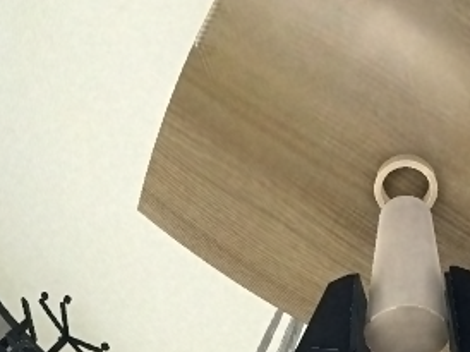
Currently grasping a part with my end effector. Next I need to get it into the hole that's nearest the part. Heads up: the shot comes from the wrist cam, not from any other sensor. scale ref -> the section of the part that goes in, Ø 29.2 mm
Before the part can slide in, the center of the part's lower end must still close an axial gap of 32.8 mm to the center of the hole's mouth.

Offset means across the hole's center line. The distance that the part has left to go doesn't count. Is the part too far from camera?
Yes
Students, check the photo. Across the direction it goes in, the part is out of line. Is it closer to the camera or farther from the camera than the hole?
Farther
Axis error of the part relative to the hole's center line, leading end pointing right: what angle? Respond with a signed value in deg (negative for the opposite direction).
-1
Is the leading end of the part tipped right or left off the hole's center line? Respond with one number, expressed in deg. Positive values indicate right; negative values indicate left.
-1
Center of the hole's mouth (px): x=405, y=191
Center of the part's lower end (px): x=405, y=219
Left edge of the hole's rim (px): x=380, y=190
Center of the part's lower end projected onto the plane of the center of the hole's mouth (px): x=405, y=196
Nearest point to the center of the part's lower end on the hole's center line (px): x=405, y=213
